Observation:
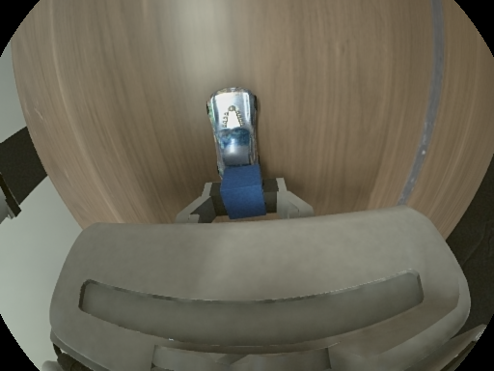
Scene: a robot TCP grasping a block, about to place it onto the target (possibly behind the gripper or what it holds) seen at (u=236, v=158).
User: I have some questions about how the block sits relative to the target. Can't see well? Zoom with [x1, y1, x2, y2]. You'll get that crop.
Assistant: [200, 120, 300, 220]
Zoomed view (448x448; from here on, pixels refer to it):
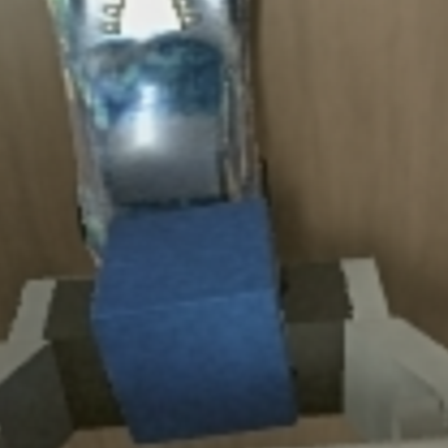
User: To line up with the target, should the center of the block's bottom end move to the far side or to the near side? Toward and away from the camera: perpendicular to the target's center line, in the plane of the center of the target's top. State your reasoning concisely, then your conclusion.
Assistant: Leading end at x=200, y=273, target at x=162, y=172
Gap along the axis ≈ 3.0 mm
Pushed straight on, it lands at x=201, y=263
Its miss has a component of 88.8 px to the far side
Scale that way ≈ 5.38 px/mm
Offset = 88.8 / 5.38 = 16.5 mm
Answer: Near side
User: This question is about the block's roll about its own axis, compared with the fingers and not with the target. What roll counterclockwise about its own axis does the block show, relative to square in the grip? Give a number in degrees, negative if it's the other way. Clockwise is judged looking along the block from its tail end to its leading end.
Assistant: 6
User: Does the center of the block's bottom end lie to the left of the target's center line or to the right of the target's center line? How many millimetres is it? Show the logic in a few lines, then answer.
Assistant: Leading end at x=200, y=273, target at x=162, y=172
Gap along the axis ≈ 3.0 mm
Pushed straight on, it lands at x=201, y=263
Its miss has a component of 41.8 px right
Scale that way ≈ 6.3 px/mm
Offset = 41.8 / 6.3 = 6.6 mm
Answer: Right, 6.6 mm
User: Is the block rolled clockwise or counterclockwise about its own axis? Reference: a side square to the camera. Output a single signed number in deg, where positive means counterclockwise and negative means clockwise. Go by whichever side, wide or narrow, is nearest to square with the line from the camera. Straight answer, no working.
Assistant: 12
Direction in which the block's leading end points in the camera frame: [0.00, -0.59, 0.81]
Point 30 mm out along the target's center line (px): x=153, y=286
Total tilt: 0°
